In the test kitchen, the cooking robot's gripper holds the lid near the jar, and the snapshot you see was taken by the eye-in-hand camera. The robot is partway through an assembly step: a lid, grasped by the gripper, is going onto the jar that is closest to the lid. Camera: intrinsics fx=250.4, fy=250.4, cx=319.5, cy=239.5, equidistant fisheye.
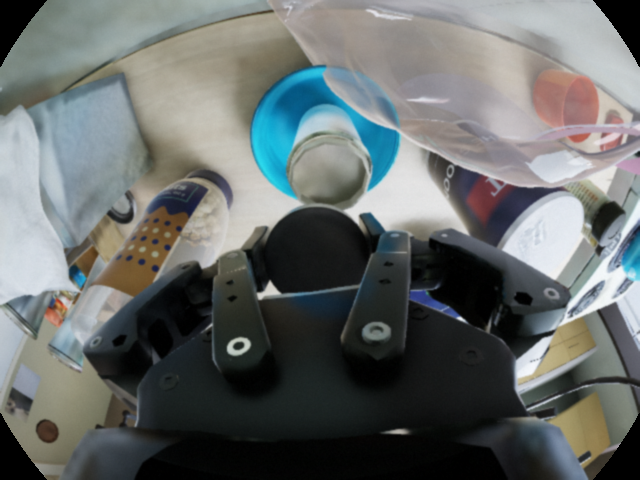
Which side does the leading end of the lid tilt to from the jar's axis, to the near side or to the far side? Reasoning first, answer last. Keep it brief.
If it were straight, the lid would be seen about 44° from end-on
It's seen about 18° from end-on
Its rear end leans 44 - 18 = 26° to the near side, so its leading end points to the far side
=> Far side

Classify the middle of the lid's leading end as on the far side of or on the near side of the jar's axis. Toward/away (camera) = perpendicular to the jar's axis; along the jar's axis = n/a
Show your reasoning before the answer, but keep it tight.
Leading end at (316, 252), jar at (330, 180)
Gap along the axis ≈ 28.7 mm
Pushed straight on, it lands at (317, 218)
Its miss has a component of 38.6 px to the far side
Scale that way ≈ 1.5 px/mm
Offset = 38.6 / 1.5 = 25.7 mm
=> Far side

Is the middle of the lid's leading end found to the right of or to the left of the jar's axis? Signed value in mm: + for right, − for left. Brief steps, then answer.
Leading end at (316, 252), jar at (330, 180)
Gap along the axis ≈ 28.7 mm
Pushed straight on, it lands at (317, 218)
Its miss has a component of 13.6 px left
Scale that way ≈ 1.77 px/mm
Offset = 13.6 / 1.77 = 7.7 mm
=> -7.7

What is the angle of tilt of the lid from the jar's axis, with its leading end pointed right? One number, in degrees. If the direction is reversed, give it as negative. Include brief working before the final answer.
Leading end at (316, 252)
10 mm back along its center line: (316, 258)
If it were straight, that would be at (316, 266)
The difference has a component of 0.3 px right
At about 2.11 px/mm, that's 0.3 / 2.11 = 0.1 mm
Its rear end leans asin(0.1 / 10) = 1° that way, so its leading end points left
=> -1
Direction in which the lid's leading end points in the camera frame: [0.00, -0.26, 0.97]
